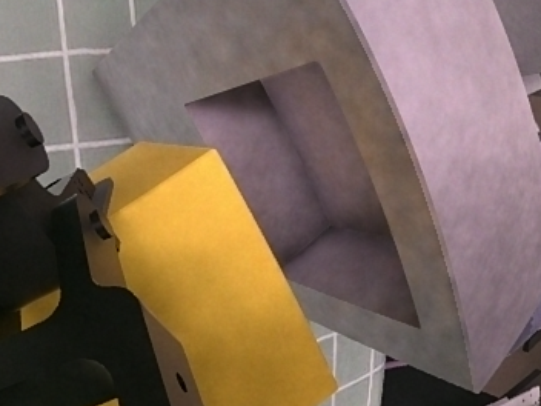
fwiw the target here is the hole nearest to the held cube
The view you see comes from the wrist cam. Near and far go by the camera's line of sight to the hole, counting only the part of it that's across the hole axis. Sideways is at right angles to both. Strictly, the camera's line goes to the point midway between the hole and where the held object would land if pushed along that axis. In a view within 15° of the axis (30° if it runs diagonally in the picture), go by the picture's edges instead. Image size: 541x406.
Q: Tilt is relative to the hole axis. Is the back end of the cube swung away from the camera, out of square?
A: Yes
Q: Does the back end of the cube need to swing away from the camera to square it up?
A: No
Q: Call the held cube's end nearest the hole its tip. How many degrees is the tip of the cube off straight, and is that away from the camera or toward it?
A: 6°, toward the camera
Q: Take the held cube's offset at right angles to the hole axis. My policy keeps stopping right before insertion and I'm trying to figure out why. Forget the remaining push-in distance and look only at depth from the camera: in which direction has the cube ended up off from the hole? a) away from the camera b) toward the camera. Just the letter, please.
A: a
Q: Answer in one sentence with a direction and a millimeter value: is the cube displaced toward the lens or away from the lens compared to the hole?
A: It is displaced 7 mm away from the lens.
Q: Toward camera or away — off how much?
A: 7 mm away from the camera.
